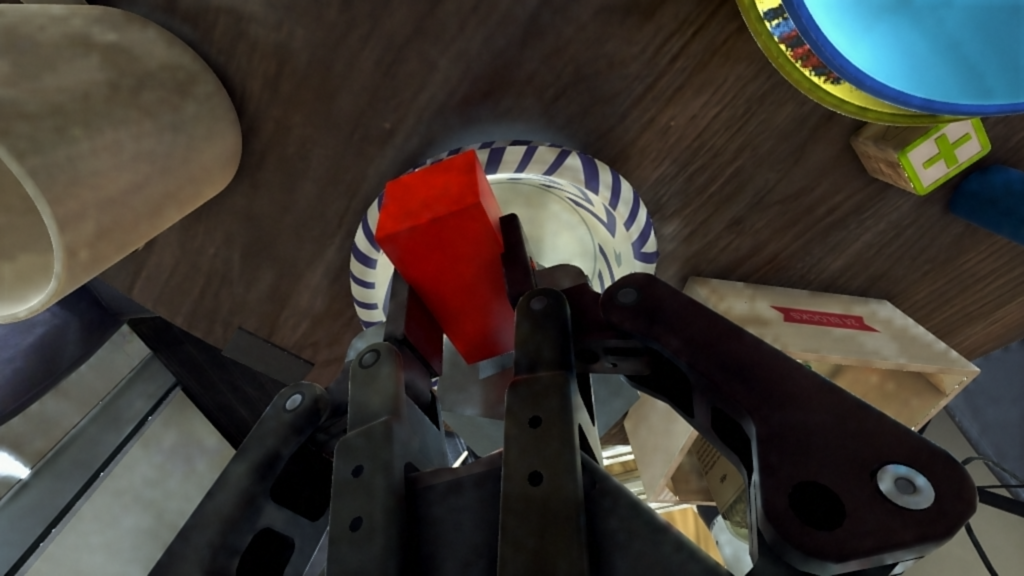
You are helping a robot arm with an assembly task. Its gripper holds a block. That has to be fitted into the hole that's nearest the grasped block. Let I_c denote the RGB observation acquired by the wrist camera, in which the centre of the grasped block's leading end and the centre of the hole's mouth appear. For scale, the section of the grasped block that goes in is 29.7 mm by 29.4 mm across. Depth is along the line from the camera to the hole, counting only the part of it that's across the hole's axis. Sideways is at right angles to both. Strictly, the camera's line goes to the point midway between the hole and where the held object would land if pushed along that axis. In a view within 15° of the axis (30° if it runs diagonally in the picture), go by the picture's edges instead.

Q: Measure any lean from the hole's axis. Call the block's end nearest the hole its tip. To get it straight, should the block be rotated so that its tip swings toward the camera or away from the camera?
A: Toward the camera
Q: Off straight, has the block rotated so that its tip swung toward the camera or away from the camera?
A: Away from the camera
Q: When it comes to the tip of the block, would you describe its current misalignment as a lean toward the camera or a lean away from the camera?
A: Away
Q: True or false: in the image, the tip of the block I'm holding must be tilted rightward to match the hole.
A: True
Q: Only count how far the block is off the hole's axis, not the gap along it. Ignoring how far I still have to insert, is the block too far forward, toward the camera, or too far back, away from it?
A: It's too far forward.
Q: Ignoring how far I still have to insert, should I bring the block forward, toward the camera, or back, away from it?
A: I should bring it back.
